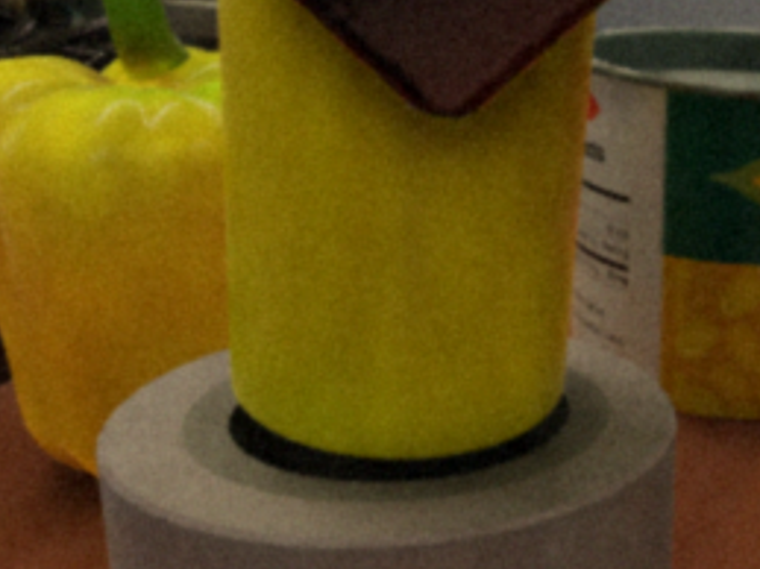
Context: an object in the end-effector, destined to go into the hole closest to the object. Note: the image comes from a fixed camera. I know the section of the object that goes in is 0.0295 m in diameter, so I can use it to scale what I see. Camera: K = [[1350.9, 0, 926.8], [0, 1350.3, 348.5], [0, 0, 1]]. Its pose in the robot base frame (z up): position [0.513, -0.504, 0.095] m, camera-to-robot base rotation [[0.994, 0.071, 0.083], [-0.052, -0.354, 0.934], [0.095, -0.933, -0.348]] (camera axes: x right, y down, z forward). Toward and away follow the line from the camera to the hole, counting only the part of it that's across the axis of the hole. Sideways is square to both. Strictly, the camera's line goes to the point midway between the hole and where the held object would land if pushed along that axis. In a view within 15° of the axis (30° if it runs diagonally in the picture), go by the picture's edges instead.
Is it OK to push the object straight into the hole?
No. Swing the object's rear end 3° left and 8° farther from the camera, pivoting on its leading end. Then slide it straight in.

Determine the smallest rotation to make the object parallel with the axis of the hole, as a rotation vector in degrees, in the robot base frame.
[-6, -5, 0]

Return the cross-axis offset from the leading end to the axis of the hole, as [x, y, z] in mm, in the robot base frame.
[0.0, 0.2, 0.0]

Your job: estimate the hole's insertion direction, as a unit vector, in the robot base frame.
[0.00, 0.00, -1.00]
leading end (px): x=404, y=377
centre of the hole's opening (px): x=406, y=410
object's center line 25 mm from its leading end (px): x=410, y=128
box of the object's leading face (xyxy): [231, 307, 563, 461]
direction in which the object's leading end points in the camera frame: [-0.19, 0.88, 0.44]
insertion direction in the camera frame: [-0.10, 0.93, 0.35]
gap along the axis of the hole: 3.6 mm
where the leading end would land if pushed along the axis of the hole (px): x=405, y=411
